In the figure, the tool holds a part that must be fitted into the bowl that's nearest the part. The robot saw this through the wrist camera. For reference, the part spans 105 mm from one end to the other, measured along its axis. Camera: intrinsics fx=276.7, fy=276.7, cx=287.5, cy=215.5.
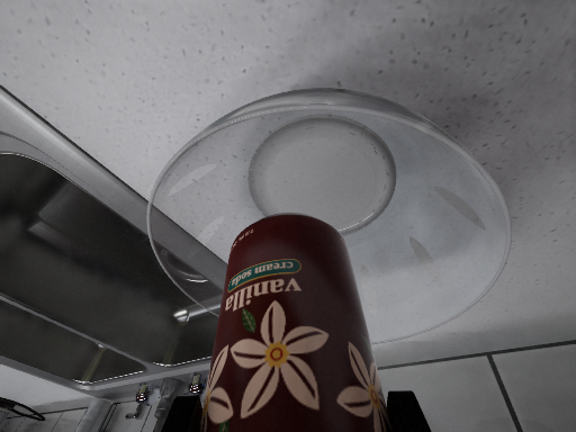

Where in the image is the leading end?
x=289, y=245
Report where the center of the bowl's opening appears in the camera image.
x=314, y=272
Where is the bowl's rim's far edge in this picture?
x=304, y=343
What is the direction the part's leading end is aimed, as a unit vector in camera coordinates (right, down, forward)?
[-0.02, -0.67, 0.74]
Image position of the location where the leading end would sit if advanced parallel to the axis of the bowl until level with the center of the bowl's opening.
x=290, y=236
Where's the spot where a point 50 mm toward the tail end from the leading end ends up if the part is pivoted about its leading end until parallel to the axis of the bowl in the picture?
x=273, y=343
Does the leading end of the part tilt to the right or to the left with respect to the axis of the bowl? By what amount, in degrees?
Left, 8°
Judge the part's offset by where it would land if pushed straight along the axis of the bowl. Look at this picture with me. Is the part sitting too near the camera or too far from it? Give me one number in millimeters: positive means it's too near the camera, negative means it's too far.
+29 mm
